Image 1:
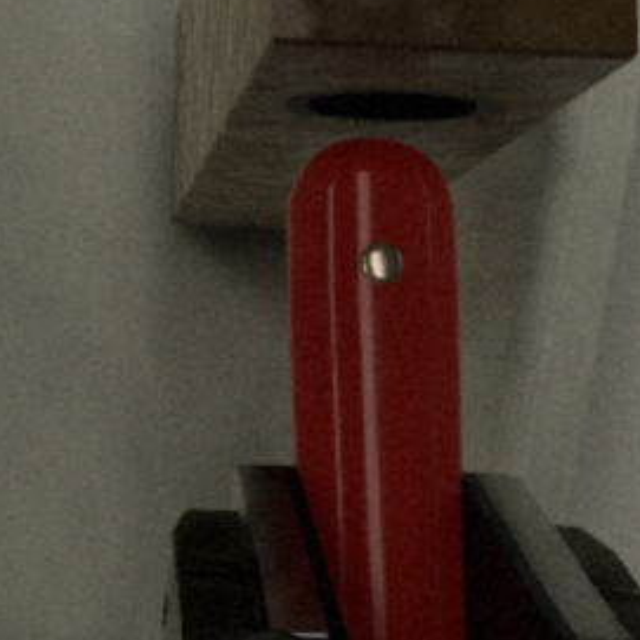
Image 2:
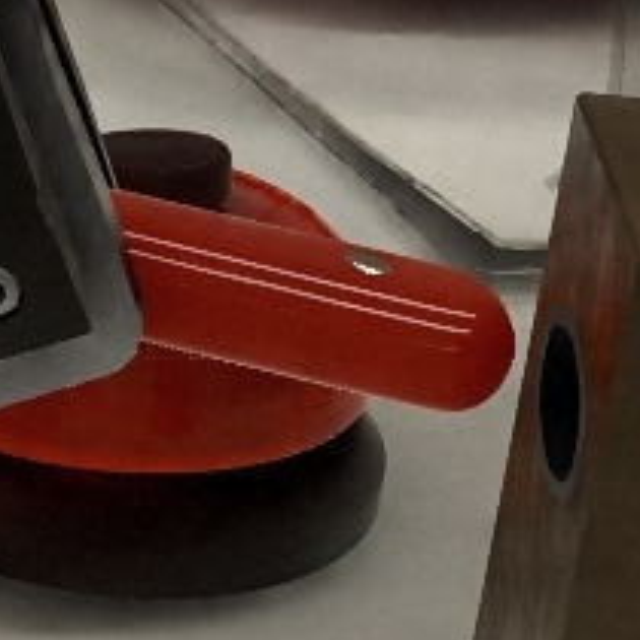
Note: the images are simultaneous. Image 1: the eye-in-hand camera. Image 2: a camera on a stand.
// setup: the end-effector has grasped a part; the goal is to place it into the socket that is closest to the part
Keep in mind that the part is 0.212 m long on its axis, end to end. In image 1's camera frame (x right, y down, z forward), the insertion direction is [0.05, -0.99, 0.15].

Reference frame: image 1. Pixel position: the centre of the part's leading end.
(367, 141)
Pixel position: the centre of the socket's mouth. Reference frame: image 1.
(391, 106)
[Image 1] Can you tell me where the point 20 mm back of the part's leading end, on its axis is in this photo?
(373, 317)
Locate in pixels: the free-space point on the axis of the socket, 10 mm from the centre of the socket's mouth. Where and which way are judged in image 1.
(390, 195)
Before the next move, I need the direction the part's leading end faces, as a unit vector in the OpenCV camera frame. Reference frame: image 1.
[0.04, -0.95, 0.31]
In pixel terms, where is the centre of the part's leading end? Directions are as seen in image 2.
(510, 354)
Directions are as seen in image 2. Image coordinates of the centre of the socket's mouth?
(559, 402)
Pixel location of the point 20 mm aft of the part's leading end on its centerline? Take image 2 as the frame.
(304, 305)
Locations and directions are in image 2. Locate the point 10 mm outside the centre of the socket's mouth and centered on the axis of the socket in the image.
(453, 393)
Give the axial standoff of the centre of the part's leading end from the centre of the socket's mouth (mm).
4.6
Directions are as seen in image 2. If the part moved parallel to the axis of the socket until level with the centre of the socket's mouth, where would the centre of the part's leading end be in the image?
(559, 358)
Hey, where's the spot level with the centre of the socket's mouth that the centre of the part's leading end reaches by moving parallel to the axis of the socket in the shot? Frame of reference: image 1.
(368, 99)
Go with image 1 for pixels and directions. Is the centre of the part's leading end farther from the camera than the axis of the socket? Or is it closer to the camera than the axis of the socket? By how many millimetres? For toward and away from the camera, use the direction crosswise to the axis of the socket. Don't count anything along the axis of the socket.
3.5 mm closer
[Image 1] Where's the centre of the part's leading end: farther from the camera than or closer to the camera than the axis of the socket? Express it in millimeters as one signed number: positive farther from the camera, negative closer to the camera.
-3.5
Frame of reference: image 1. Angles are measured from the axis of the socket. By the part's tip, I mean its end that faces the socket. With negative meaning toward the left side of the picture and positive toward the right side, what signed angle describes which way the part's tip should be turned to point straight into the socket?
+2°
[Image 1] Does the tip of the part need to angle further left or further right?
Further right
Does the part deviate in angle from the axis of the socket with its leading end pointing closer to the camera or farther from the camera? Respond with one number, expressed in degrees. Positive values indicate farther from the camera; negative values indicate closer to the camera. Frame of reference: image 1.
9
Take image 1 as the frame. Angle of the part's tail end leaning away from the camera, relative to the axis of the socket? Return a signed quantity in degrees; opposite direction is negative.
-9
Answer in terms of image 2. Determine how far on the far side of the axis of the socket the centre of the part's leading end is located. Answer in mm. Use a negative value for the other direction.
1.4
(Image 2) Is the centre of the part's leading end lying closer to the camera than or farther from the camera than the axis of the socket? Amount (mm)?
1.4 mm farther
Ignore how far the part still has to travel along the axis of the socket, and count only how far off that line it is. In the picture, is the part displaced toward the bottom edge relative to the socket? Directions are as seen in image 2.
No
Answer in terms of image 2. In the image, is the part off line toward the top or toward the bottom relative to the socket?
Toward the top
